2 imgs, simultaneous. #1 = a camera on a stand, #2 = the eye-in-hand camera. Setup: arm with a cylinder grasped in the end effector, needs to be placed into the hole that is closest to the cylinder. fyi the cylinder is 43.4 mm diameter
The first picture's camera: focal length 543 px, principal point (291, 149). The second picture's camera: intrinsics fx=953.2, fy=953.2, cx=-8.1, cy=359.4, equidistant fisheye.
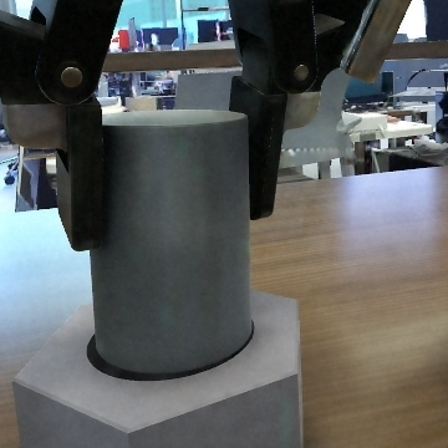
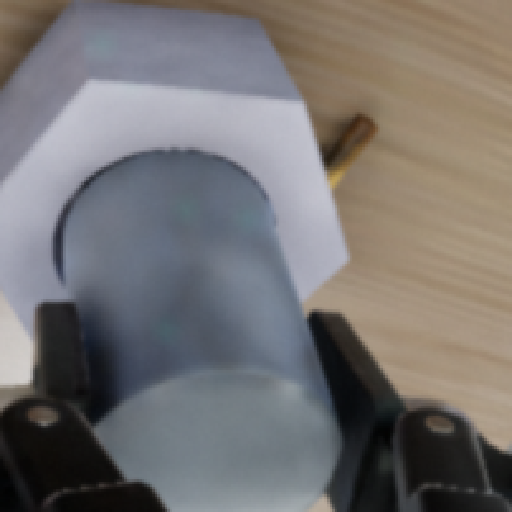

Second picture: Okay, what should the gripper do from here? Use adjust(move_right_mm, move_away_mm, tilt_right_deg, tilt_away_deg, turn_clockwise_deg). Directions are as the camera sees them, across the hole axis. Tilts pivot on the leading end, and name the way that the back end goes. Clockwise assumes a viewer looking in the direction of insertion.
adjust(-0.8, 2.6, 1, 1, 0)
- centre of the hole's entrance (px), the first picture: (173, 333)
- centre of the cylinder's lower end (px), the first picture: (176, 331)
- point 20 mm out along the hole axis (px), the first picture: (167, 268)
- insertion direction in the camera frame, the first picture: [0.04, 0.99, 0.16]
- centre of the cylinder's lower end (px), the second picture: (168, 240)
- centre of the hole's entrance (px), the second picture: (165, 245)
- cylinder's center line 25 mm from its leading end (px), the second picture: (183, 319)
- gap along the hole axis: 1.8 mm
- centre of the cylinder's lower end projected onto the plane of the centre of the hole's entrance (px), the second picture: (167, 235)
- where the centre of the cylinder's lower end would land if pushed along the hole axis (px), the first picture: (176, 337)
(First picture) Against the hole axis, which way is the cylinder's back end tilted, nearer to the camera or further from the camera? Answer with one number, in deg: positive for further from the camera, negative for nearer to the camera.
-0.5
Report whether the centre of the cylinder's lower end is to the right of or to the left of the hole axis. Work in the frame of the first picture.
right
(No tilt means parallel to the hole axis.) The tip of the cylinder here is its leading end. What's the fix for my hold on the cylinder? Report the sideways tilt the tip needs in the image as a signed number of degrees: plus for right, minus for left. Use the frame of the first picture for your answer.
1.8°
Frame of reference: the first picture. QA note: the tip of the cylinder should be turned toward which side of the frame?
Right
